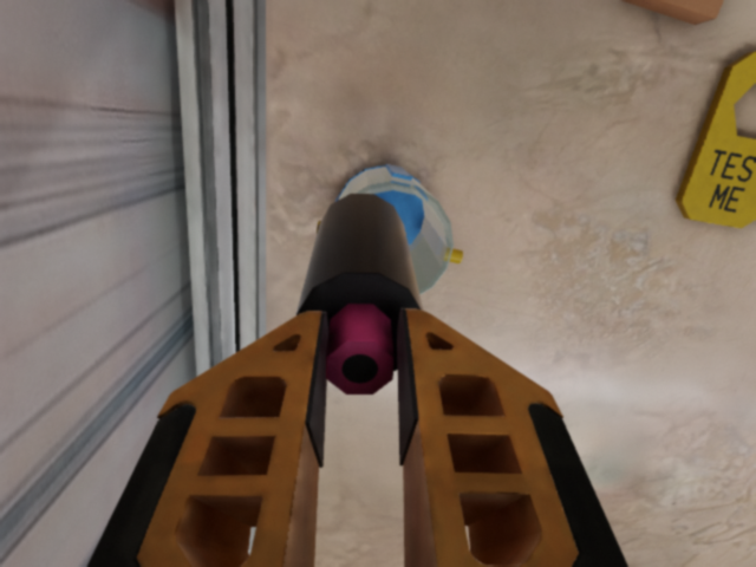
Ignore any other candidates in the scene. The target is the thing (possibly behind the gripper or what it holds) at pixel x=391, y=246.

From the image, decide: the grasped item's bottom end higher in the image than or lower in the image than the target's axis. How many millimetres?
higher, 7.5 mm
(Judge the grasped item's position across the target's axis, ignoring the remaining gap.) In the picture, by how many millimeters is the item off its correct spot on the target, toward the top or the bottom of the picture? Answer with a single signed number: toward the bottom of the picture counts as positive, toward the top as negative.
-7.5 mm
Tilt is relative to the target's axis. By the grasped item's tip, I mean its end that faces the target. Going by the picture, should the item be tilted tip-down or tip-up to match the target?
tip-down
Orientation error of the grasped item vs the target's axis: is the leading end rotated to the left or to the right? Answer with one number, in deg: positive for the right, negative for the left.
0
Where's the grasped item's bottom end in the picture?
(361, 234)
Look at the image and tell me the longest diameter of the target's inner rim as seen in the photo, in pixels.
111 px
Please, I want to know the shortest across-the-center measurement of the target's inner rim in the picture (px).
106 px
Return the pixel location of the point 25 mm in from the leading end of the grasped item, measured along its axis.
(361, 260)
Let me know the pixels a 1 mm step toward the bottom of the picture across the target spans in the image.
2.4
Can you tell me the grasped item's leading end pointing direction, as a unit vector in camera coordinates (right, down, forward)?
[-0.03, -0.45, 0.89]
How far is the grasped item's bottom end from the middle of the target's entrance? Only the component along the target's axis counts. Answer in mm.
Hard to tell from nearly end-on: probably 5 to 24 mm. A look from the side would settle it.
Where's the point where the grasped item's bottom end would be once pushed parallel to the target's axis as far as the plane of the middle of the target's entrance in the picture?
(361, 228)
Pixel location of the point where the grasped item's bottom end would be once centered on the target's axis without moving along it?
(392, 252)
